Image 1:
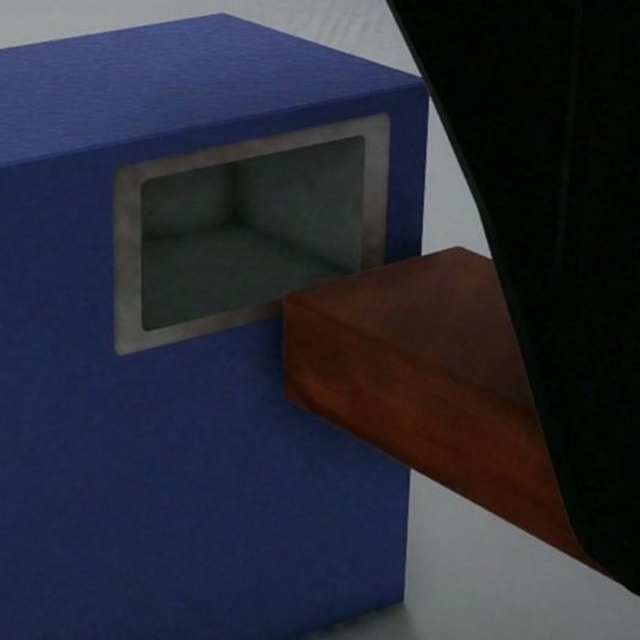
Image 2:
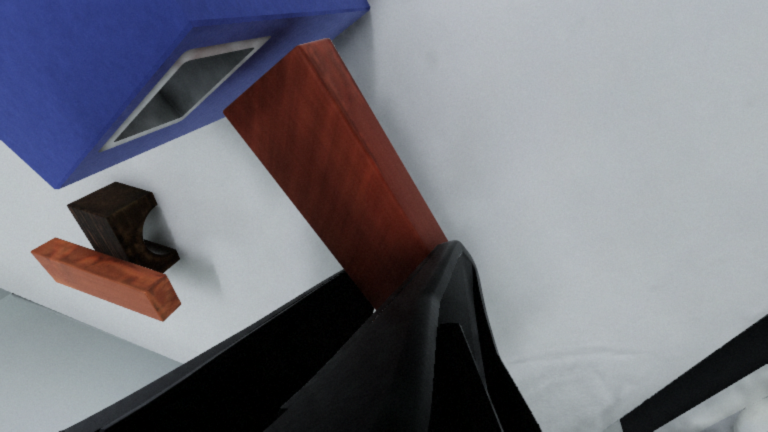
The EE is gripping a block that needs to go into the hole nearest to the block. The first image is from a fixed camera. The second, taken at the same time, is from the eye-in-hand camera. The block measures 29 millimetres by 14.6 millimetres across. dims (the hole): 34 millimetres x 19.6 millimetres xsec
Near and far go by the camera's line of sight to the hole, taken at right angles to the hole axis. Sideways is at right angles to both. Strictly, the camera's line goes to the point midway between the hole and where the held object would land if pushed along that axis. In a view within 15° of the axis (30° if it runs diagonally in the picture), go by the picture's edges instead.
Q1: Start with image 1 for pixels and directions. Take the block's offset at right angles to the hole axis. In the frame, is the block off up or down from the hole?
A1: down

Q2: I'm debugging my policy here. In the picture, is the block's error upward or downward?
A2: Downward

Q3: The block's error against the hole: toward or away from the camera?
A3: Away

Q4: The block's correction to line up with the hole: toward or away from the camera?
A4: Toward
